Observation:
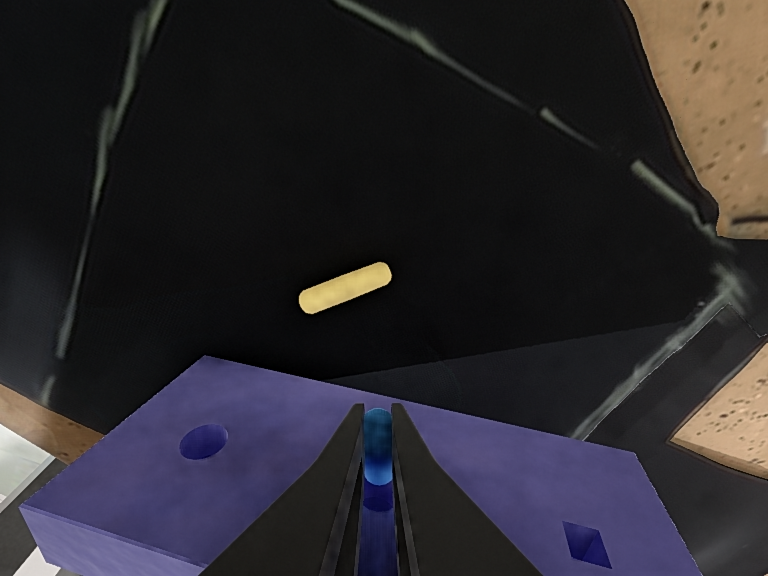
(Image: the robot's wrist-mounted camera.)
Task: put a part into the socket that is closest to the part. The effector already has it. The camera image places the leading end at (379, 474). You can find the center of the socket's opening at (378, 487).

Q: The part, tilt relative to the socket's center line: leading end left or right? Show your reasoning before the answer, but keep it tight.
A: Leading end at (379, 474)
20 mm back along its center line: (377, 428)
If it were straight, that would be at (386, 428)
The difference has a component of 8.3 px left
At about 3.34 px/mm, that's 8.3 / 3.34 = 2.5 mm
Its tail end leans asin(2.5 / 20) = 7° that way, so its leading end points right
Answer: right
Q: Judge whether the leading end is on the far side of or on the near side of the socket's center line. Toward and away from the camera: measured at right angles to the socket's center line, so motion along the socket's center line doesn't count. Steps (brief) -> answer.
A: Leading end at (379, 474), socket at (378, 487)
Gap along the axis ≈ 2.4 mm
Pushed straight in, it lands at (379, 479)
Its miss has a component of 8.2 px to the far side
Scale that way ≈ 2.85 px/mm
Offset = 8.2 / 2.85 = 2.9 mm
Answer: far side
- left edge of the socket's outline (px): (355, 483)
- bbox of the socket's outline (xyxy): [354, 466, 402, 511]
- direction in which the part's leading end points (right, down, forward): [0.03, 0.91, 0.42]
